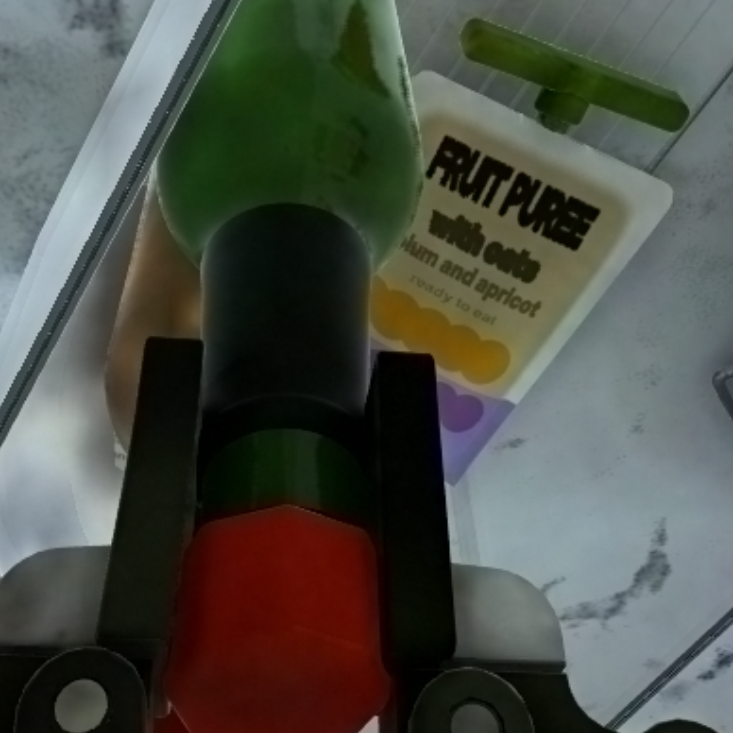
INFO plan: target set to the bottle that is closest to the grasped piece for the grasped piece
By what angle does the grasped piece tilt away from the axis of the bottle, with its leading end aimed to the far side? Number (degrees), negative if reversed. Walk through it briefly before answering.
Leading end at (279, 576)
10 mm back along its center line: (277, 657)
If it were straight, that would be at (277, 656)
The difference has a component of 1.2 px to the far side
At about 5.88 px/mm, that's 1.2 / 5.88 = 0.2 mm
Its tail end leans asin(0.2 / 10) = 1° that way, so its leading end points to the near side
Final answer: -1
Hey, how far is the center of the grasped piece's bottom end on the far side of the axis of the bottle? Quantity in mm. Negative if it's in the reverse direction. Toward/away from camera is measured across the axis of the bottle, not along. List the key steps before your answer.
Leading end at (279, 576), bottle at (283, 565)
Gap along the axis ≈ 2.9 mm
Pushed straight on, it lands at (280, 555)
Its miss has a component of 9.5 px to the near side
Scale that way ≈ 5.75 px/mm
Offset = 9.5 / 5.75 = 1.7 mm
Final answer: -1.7
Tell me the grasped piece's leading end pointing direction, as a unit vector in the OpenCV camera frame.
[-0.03, -0.54, 0.84]
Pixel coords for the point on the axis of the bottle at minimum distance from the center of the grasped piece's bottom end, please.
(282, 586)
